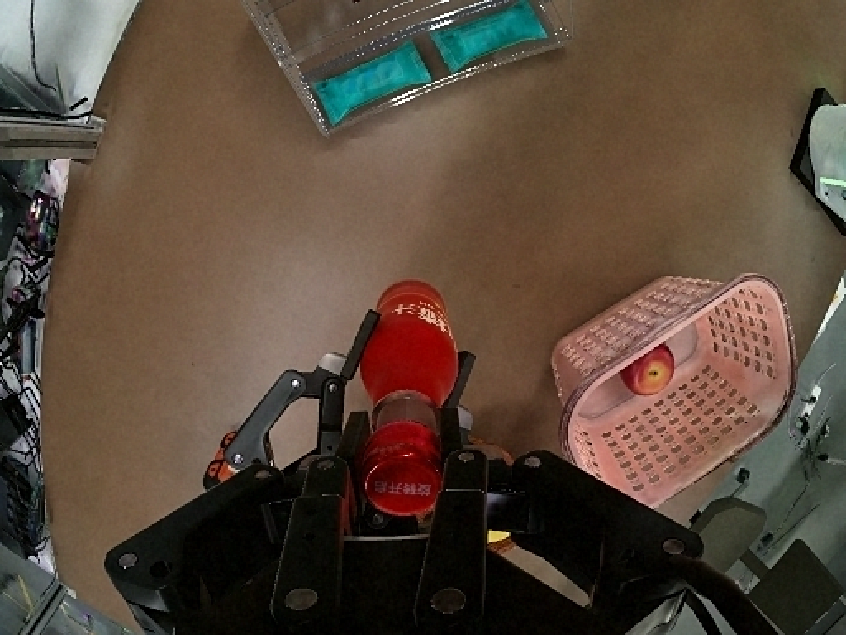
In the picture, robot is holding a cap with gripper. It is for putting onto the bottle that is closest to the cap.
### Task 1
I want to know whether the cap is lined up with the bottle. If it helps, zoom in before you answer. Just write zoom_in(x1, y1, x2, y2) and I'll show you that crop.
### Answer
zoom_in(300, 370, 470, 540)
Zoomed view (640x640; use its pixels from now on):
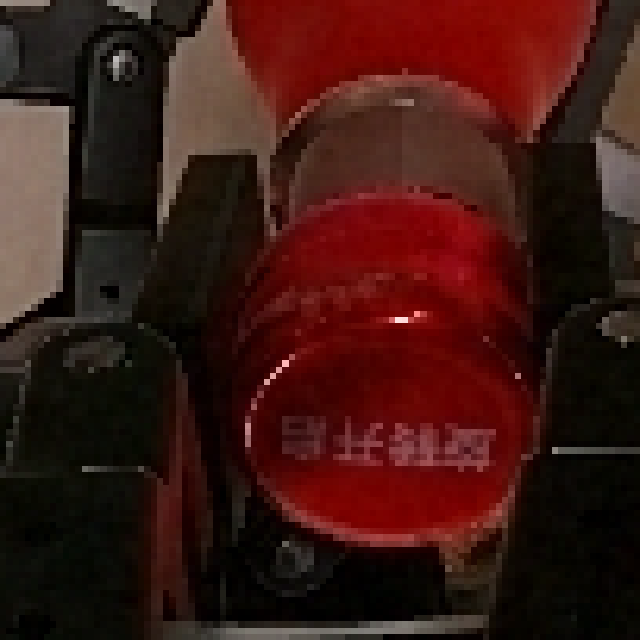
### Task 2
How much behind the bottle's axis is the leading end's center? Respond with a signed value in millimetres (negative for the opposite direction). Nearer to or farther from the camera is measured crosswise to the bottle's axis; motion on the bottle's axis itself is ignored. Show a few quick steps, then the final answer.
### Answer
Leading end at (392, 314), bottle at (398, 287)
Gap along the axis ≈ 7.2 mm
Pushed straight on, it lands at (394, 272)
Its miss has a component of 14.2 px toward the viewer
Scale that way ≈ 8.37 px/mm
Offset = 14.2 / 8.37 = 1.7 mm
So: -1.7
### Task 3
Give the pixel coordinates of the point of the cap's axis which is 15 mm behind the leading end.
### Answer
(388, 412)
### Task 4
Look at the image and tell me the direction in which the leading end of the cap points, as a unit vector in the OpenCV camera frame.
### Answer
[-0.01, -0.29, 0.96]
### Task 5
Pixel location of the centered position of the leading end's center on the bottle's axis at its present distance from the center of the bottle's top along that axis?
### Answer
(397, 329)
